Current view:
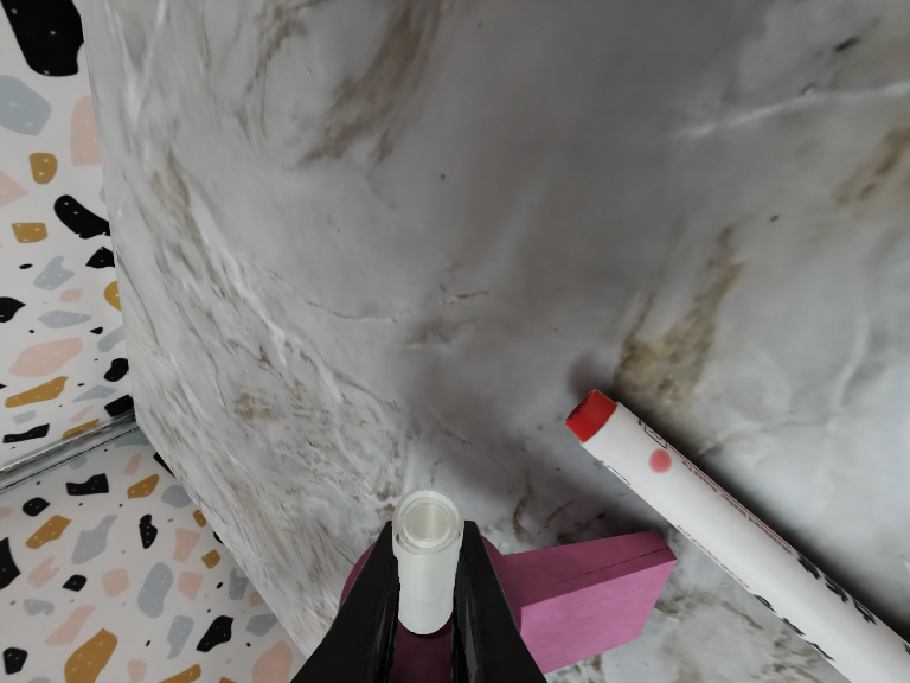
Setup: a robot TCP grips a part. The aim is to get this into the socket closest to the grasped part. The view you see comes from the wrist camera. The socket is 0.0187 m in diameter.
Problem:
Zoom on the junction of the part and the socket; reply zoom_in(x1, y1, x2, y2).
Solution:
zoom_in(260, 383, 560, 683)
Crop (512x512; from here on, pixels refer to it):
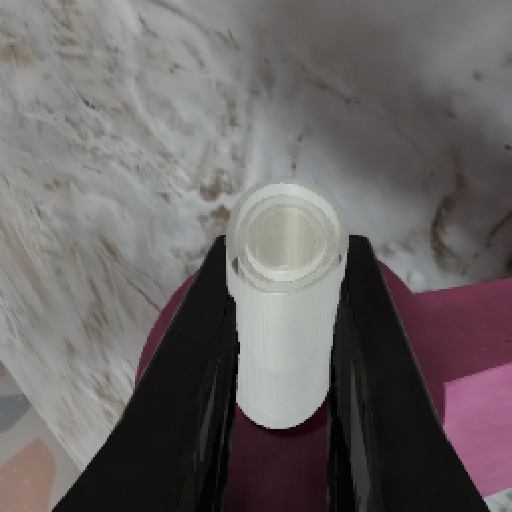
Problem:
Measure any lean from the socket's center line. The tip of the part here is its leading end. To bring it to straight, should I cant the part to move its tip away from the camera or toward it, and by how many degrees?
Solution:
Tip toward the camera, 6°
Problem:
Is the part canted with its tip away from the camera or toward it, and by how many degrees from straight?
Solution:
Tip away from the camera, 6°
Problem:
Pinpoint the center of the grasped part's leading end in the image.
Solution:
(281,369)
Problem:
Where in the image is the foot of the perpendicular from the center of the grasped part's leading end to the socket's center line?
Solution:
(291,357)
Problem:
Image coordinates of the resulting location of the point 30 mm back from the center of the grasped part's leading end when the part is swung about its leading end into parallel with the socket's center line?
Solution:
(279,236)
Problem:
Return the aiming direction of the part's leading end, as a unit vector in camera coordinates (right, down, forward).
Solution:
[-0.06, 0.83, 0.55]
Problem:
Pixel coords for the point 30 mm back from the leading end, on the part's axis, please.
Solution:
(285,259)
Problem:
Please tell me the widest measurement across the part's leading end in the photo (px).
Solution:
113 px
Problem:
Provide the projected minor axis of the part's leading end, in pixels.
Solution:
100 px
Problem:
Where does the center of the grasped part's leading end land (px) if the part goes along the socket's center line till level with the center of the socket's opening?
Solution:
(281,377)
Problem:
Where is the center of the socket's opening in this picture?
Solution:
(291,366)
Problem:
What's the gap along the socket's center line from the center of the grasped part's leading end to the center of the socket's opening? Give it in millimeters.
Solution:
2 mm
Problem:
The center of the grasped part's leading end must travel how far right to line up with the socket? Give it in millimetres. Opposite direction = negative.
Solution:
+2
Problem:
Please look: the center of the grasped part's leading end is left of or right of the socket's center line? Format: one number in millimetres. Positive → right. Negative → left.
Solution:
-2
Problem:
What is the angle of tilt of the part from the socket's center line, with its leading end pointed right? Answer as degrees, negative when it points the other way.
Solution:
-1
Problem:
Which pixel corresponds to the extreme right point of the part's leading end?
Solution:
(330,367)
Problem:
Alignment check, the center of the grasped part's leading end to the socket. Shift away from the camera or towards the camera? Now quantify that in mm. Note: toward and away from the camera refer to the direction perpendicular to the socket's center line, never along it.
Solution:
Away, 2 mm
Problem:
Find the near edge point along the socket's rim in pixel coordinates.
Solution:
(292,437)
